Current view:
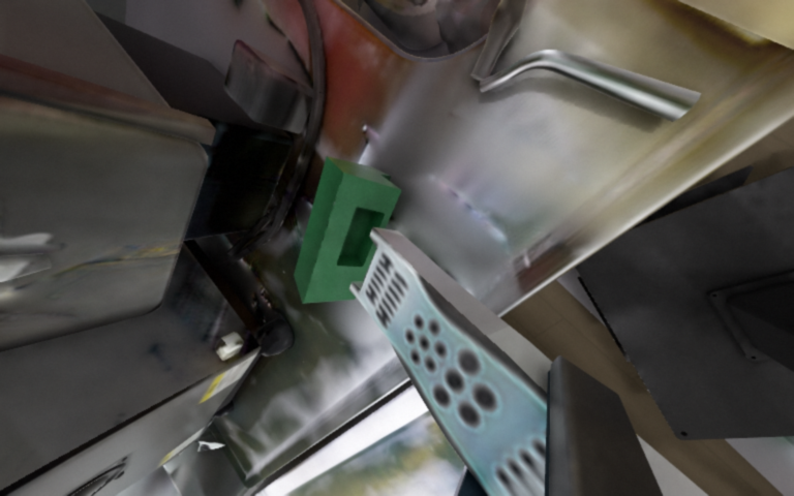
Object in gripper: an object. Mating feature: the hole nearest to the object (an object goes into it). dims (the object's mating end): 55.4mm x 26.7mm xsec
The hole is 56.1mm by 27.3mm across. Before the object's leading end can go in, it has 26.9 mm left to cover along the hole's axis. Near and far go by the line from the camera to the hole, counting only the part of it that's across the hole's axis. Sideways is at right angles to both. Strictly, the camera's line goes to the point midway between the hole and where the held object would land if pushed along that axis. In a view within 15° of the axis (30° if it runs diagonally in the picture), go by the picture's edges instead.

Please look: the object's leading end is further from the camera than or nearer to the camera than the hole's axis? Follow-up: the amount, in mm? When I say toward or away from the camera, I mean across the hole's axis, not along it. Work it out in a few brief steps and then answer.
Leading end at [372, 260], hole at [360, 239]
Gap along the axis ≈ 26.9 mm
Pushed straight in, it lands at [359, 241]
Its miss has a component of 1.0 px further from the camera
Scale that way ≈ 0.91 px/mm
Offset = 1.0 / 0.91 = 1.1 mm
Final answer: 1.1 mm further

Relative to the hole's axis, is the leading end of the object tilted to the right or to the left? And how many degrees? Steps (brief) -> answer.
Leading end at [372, 260]
50 mm back along its center line: [412, 305]
If it were straight, that would be at [406, 307]
The difference has a component of 5.9 px to the right
At about 1.62 px/mm, that's 5.9 / 1.62 = 3.6 mm
Its back end leans asin(3.6 / 50) = 4° that way, so its leading end points to the left
Final answer: 4 degrees left

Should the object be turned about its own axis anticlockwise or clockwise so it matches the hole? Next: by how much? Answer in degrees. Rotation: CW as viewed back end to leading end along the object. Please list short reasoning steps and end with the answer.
Across its leading end, its midline runs from [360, 288] to [386, 228]
Matched to the hole, that would run from [361, 288] to [385, 228]
So it's rolled about 0°
Final answer: 0 degrees

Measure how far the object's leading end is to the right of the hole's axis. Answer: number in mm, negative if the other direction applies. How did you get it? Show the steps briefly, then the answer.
Leading end at [372, 260], hole at [360, 239]
Gap along the axis ≈ 26.9 mm
Pushed straight in, it lands at [359, 241]
Its miss has a component of 1.7 px to the left
Scale that way ≈ 1.19 px/mm
Offset = 1.7 / 1.19 = 1.4 mm
Final answer: -1.4

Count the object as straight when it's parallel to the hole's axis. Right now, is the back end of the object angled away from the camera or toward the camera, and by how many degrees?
Away from the camera, 3 degrees

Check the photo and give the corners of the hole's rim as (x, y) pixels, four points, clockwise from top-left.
[356, 206], [385, 212], [363, 266], [335, 266]

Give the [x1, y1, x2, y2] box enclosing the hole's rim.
[335, 206, 385, 266]

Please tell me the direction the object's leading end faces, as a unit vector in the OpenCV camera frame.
[-0.57, -0.53, 0.63]
